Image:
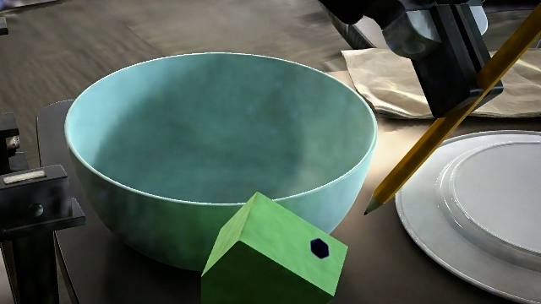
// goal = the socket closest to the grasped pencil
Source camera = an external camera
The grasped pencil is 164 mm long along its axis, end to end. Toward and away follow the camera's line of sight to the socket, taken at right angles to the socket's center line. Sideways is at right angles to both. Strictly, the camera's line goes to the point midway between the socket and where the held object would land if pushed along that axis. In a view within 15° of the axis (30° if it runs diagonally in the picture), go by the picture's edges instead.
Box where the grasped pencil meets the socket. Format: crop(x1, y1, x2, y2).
crop(290, 160, 410, 280)
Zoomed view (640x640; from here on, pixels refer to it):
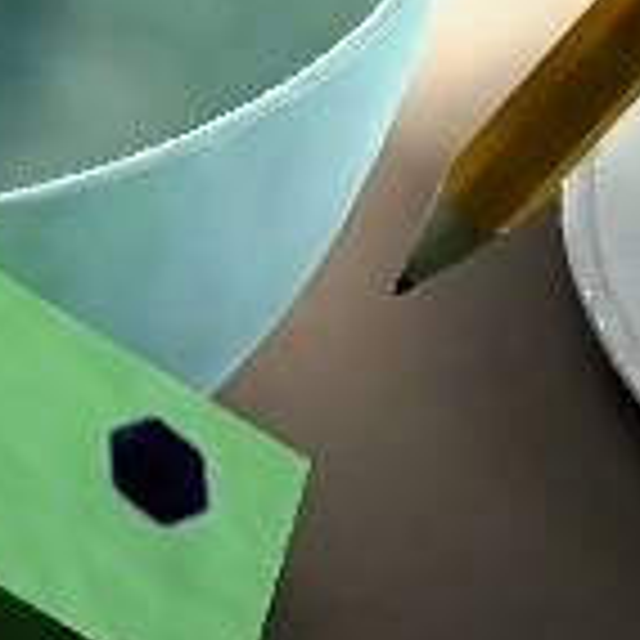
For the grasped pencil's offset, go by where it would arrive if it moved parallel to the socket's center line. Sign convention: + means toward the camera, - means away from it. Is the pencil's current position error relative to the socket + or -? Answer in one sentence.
The error is -.
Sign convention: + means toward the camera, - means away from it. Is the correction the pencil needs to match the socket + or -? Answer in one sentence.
The correction is +.
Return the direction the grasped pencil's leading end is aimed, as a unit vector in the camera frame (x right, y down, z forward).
[-0.43, 0.59, 0.69]
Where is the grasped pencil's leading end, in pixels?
[396, 292]
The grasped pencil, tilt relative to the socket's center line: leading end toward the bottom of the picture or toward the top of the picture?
down
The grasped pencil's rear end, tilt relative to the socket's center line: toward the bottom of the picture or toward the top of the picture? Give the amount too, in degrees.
up, 5°
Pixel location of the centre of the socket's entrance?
[158, 471]
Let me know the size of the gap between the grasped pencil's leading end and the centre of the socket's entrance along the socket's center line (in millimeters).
26.1 mm
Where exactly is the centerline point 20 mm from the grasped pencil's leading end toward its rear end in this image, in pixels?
[524, 151]
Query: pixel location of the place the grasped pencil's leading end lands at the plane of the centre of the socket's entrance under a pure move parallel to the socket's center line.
[223, 440]
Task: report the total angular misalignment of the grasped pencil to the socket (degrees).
5°
